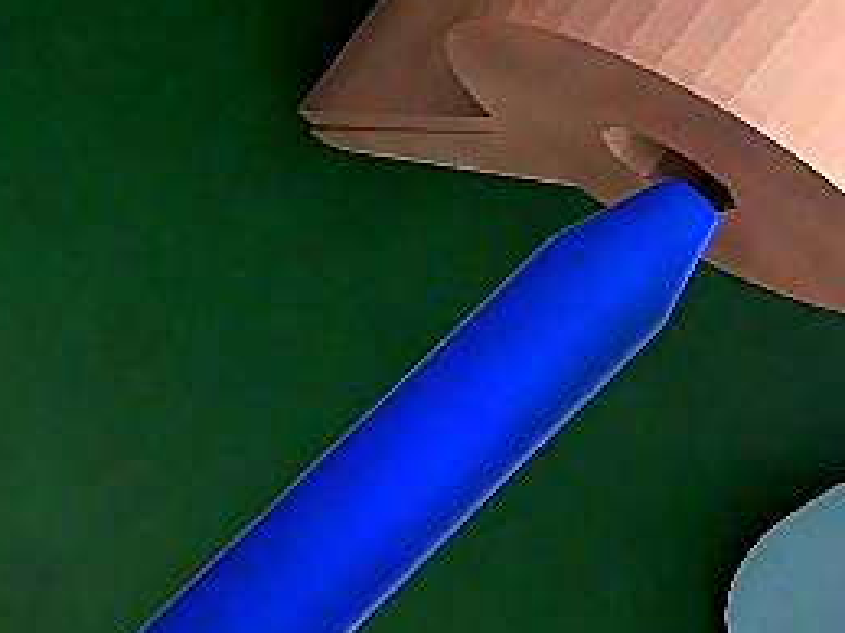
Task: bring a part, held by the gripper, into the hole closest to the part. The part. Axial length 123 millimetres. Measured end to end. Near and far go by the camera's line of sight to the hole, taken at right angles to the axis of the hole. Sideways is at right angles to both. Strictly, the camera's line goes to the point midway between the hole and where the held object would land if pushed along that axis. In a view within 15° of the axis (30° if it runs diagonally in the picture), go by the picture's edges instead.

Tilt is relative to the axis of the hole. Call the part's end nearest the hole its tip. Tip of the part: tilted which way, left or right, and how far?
7° to the right

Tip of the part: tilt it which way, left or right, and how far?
7° to the left

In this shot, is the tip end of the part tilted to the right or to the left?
It's tilted to the right.

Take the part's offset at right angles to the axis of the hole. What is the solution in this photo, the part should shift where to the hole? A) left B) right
A

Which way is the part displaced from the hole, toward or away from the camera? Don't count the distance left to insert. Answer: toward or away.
toward

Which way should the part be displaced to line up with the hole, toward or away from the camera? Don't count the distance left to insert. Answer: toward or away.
away
